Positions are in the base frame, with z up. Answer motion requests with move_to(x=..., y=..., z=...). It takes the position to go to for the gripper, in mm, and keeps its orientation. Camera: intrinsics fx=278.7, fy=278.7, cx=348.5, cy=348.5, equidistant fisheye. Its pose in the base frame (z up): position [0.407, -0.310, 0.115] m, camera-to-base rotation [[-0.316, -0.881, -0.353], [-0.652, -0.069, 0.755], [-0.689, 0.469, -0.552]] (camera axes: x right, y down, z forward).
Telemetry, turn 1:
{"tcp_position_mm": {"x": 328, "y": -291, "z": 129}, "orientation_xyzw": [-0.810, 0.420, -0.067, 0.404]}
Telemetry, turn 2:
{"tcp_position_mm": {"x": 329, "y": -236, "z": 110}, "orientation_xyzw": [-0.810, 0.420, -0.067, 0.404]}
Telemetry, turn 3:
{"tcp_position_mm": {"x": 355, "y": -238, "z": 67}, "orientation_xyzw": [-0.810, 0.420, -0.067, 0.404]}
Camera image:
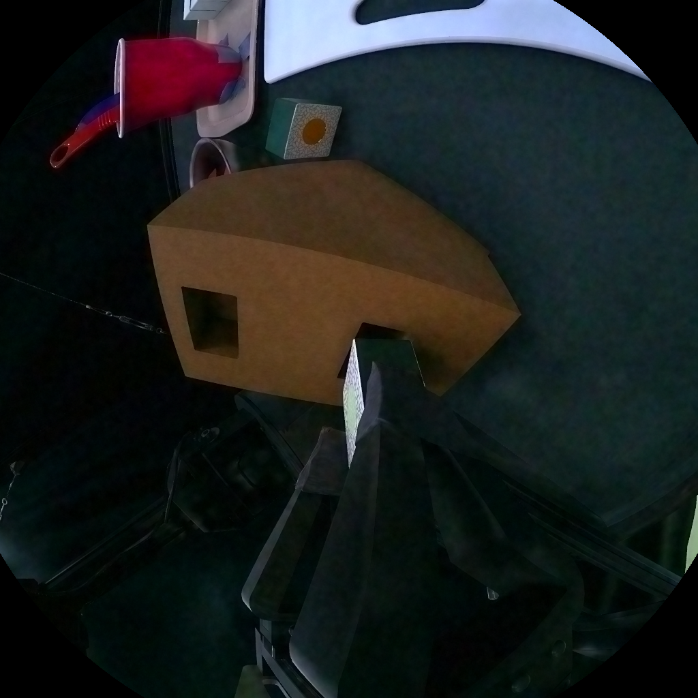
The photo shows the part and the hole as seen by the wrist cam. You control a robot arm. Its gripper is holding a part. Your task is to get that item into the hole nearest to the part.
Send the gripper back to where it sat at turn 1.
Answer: move_to(x=328, y=-291, z=129)
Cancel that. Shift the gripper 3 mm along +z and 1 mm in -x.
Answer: move_to(x=354, y=-238, z=70)
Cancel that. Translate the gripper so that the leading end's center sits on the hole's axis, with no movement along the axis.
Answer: move_to(x=355, y=-238, z=67)
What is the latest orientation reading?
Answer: [-0.810, 0.420, -0.067, 0.404]
